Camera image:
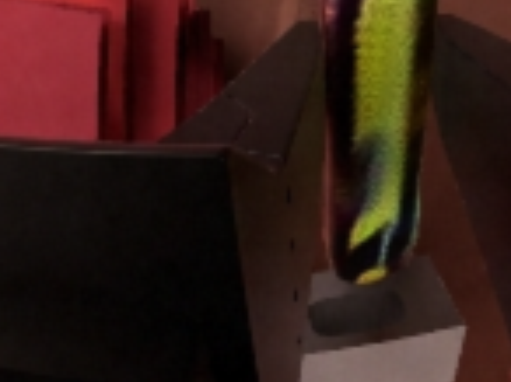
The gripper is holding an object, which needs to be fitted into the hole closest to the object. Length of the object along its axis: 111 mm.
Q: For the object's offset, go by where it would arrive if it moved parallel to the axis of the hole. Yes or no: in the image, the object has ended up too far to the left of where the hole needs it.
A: No
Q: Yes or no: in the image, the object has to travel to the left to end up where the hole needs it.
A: Yes
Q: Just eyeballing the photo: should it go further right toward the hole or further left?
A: It should go further left.
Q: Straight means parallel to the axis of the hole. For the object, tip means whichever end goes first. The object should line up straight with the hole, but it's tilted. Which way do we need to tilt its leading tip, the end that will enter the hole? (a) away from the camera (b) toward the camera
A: b
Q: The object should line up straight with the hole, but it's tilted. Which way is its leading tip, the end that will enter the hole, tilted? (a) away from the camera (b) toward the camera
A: a
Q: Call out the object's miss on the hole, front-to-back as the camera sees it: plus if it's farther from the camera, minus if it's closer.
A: +11.3 mm
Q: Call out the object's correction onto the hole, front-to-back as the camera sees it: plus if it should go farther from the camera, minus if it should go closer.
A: -11.3 mm
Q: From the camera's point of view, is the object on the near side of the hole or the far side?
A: The far side.
